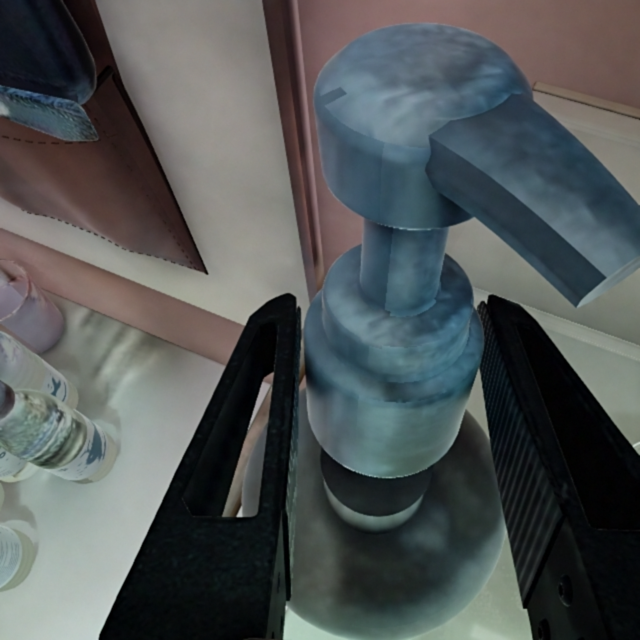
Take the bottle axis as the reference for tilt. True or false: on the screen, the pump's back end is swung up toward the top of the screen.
True
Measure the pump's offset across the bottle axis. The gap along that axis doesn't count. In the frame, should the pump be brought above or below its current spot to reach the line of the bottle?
Below
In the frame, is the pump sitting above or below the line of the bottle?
Above
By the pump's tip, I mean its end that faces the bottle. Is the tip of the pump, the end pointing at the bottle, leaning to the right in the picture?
No
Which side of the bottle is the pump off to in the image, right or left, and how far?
Right, 1.3 mm
